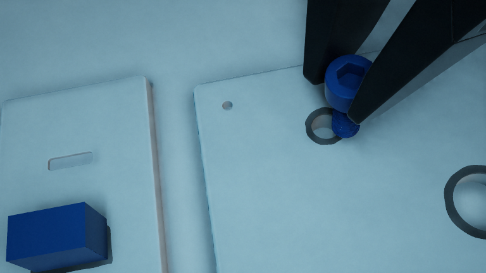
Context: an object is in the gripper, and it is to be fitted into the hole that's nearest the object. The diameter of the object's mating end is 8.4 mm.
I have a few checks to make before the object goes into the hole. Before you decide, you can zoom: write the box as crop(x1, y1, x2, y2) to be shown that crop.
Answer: crop(280, 50, 410, 180)
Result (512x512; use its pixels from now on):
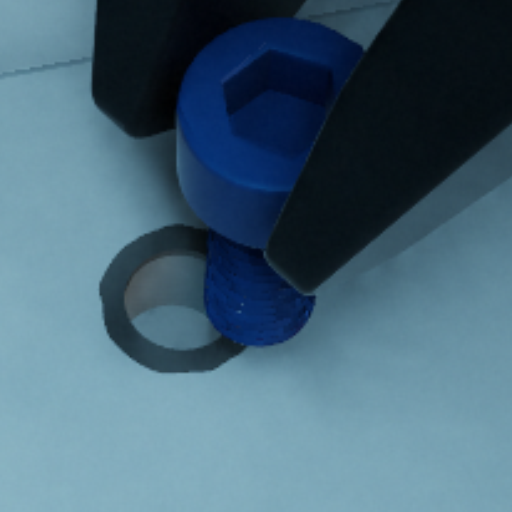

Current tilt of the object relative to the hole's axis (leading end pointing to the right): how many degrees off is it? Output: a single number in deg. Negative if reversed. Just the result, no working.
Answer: +3.9

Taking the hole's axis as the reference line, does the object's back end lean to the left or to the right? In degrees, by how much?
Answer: left, 3.9 deg

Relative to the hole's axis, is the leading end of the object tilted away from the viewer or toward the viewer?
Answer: away

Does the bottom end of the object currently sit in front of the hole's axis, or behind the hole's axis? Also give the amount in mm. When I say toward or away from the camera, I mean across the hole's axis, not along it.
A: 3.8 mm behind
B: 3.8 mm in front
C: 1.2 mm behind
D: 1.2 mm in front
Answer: D

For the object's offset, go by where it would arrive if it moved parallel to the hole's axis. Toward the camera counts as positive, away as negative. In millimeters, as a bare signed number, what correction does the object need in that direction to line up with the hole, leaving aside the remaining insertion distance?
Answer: -1.2
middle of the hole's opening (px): [180, 299]
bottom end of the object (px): [258, 301]
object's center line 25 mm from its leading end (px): [271, 132]
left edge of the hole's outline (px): [124, 288]
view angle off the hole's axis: 27.1 deg
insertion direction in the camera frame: [0.09, 0.43, 0.90]
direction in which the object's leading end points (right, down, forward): [0.16, 0.41, 0.90]
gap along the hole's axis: 4.3 mm
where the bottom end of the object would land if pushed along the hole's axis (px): [252, 326]
